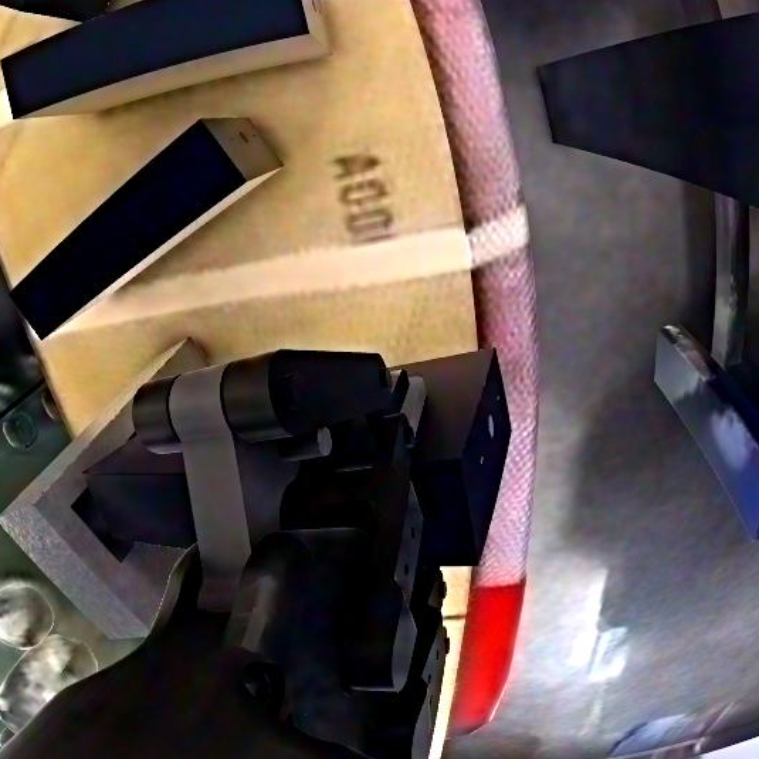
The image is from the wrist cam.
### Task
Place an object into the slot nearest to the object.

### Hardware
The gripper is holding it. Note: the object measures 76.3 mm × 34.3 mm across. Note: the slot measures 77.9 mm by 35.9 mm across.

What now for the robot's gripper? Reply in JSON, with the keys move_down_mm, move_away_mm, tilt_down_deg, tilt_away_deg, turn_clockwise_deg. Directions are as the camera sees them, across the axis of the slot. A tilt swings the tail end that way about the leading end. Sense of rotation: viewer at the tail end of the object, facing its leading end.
{"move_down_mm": 5.4, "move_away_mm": -1.4, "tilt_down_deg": -15, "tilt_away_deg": 8, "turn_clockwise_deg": -9}
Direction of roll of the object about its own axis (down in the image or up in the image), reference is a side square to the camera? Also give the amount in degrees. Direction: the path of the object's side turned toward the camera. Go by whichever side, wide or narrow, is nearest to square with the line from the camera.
Down, 29°
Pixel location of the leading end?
(153, 464)
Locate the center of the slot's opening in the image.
(135, 484)
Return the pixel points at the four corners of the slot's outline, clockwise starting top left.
(148, 415), (187, 465), (121, 564), (70, 506)
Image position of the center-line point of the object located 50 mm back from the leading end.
(234, 462)
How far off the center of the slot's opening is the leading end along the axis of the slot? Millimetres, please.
15 mm
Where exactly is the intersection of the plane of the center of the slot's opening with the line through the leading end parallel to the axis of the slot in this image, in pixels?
(133, 473)
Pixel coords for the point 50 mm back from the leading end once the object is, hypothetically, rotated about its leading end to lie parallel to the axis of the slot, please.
(233, 428)
